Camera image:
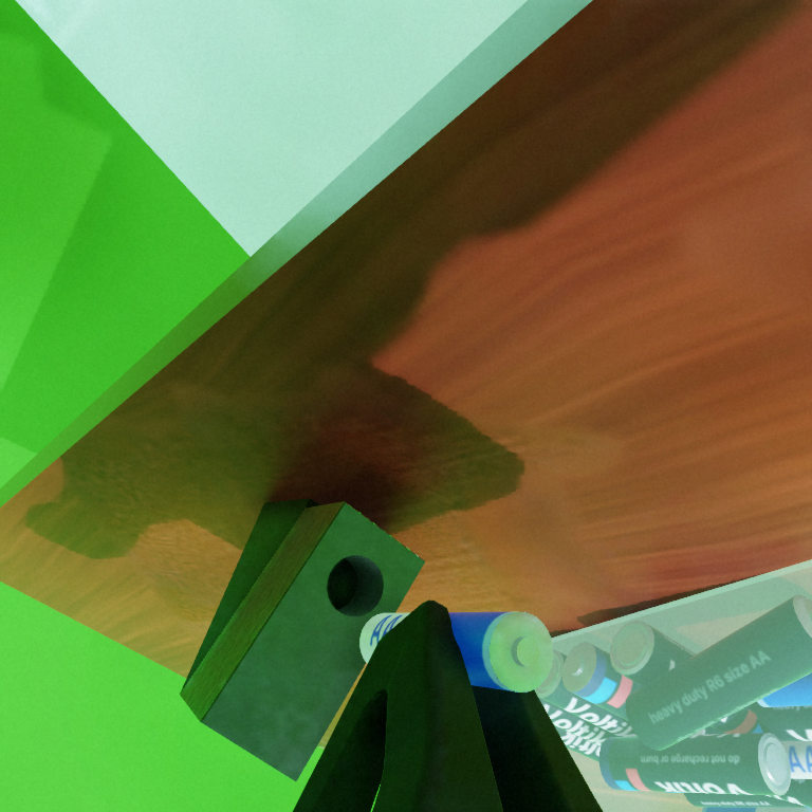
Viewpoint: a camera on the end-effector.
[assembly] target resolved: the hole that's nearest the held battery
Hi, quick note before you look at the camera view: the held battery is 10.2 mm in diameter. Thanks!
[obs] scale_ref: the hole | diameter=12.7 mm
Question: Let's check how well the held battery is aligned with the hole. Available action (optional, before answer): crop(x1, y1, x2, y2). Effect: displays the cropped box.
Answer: crop(250, 530, 520, 800)
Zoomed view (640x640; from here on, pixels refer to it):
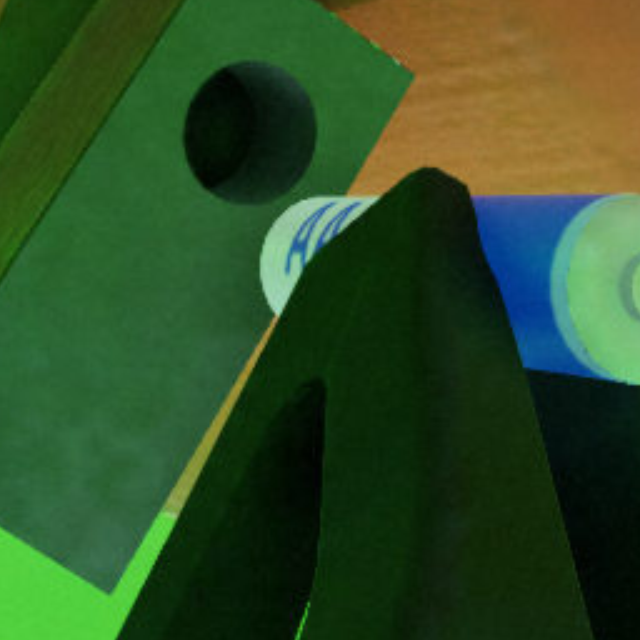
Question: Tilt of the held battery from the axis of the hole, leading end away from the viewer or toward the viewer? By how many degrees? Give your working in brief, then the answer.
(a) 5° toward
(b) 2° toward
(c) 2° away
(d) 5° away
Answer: If it were straight, the held battery would be seen about 23° from end-on
It's seen about 25° from end-on
Its tail end leans 25 - 23 = 2° away from the viewer, so its leading end points toward the viewer
So: b
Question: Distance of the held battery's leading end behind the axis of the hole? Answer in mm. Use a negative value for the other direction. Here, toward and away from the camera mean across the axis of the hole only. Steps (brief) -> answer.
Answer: Leading end at (318, 265), hole at (251, 132)
Gap along the axis ≈ 22.1 mm
Pushed straight in, it lands at (225, 237)
Its miss has a component of 2.9 px toward the viewer
Scale that way ≈ 10.51 px/mm
Offset = 2.9 / 10.51 = 0.3 mm
So: -0.3
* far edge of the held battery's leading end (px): (377, 277)
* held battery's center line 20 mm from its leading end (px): (441, 274)
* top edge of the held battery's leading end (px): (330, 197)
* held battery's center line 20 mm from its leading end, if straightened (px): (429, 298)
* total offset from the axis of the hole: 9.3 mm
